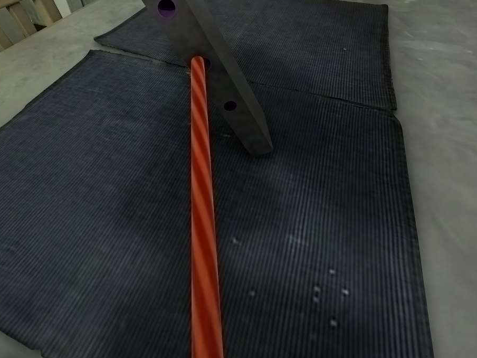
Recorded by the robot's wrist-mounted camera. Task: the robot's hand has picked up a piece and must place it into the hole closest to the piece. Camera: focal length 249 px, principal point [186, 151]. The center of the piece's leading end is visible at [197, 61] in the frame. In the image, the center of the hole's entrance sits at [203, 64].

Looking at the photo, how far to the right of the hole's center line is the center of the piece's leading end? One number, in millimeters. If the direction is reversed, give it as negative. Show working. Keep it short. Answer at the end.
Leading end at [197, 61], hole at [203, 64]
Gap along the axis ≈ 7.4 mm
Pushed straight in, it lands at [197, 55]
Its miss has a component of 5.7 px to the left
Scale that way ≈ 1.44 px/mm
Offset = 5.7 / 1.44 = 4.0 mm
So: -4.0

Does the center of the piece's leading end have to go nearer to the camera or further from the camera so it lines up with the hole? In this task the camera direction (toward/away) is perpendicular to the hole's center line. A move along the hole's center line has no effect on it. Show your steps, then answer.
Leading end at [197, 61], hole at [203, 64]
Gap along the axis ≈ 7.4 mm
Pushed straight in, it lands at [197, 55]
Its miss has a component of 9.3 px nearer to the camera
Scale that way ≈ 1.32 px/mm
Offset = 9.3 / 1.32 = 7.0 mm
So: further

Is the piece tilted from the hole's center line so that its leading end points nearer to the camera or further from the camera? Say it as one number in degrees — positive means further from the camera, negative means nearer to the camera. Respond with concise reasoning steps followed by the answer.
If it were straight, the piece would be seen about 30° from end-on
It's seen about 30° from end-on
Its rear end leans 30 - 30 = 0°
So: 0

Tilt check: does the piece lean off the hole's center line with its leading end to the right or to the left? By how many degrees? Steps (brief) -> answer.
Leading end at [197, 61]
50 mm back along its center line: [199, 111]
If it were straight, that would be at [197, 111]
The difference has a component of 1.9 px to the right
At about 1.86 px/mm, that's 1.9 / 1.86 = 1.0 mm
Its rear end leans asin(1.0 / 50) = 1° that way, so its leading end points to the left
So: left, 1°
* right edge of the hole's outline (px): [210, 64]
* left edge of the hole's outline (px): [195, 65]
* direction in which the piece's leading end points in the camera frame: [0.01, -0.76, 0.64]
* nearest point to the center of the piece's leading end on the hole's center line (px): [203, 70]
